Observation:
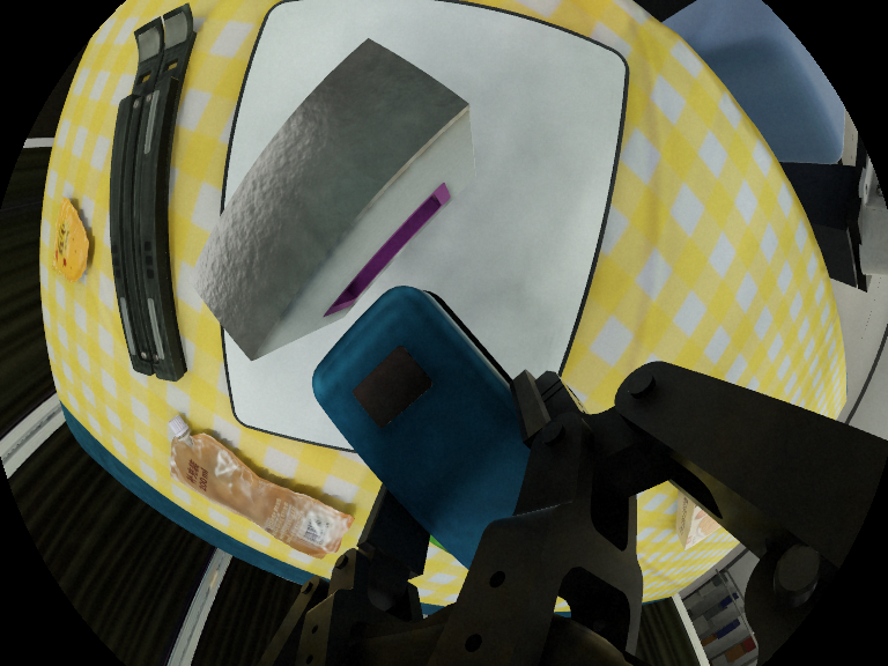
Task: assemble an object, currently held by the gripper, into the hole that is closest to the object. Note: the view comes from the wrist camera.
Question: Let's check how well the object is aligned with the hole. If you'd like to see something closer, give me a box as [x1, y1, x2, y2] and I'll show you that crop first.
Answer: [130, 190, 600, 660]
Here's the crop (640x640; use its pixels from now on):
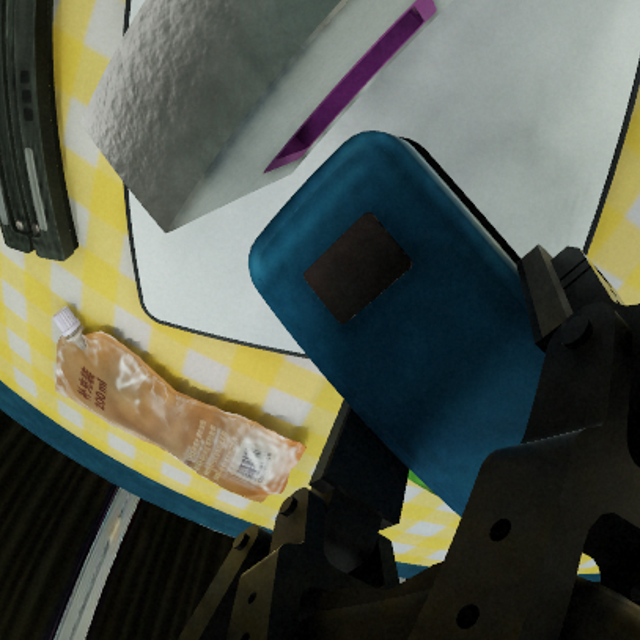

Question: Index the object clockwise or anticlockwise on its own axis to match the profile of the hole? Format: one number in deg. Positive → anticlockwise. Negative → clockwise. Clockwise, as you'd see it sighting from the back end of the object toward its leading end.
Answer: 0

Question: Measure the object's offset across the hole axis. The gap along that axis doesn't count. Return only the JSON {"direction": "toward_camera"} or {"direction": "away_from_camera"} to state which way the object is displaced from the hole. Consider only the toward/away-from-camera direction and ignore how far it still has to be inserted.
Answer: {"direction": "toward_camera"}

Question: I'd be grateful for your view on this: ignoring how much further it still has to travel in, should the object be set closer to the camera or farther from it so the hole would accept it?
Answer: farther

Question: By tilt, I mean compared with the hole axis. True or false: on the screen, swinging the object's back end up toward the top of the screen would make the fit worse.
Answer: False

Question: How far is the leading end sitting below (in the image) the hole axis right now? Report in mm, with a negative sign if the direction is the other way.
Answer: 27

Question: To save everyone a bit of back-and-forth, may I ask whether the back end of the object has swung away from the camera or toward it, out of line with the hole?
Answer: Toward

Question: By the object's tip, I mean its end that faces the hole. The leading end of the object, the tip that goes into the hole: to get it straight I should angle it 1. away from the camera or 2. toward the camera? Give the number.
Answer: 2

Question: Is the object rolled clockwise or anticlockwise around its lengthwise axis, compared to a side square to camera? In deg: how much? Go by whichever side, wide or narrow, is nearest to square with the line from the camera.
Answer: 25 deg anticlockwise

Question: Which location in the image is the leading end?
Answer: (315, 189)

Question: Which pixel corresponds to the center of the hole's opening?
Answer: (352, 85)

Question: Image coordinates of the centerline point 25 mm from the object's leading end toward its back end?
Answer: (375, 264)

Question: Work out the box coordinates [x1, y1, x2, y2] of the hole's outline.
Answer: [275, 5, 425, 160]

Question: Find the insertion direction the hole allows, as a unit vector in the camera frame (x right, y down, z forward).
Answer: [-0.71, -0.70, -0.08]

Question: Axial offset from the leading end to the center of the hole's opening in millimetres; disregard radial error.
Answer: 15 mm

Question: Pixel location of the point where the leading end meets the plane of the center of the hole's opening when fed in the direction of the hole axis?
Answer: (277, 150)
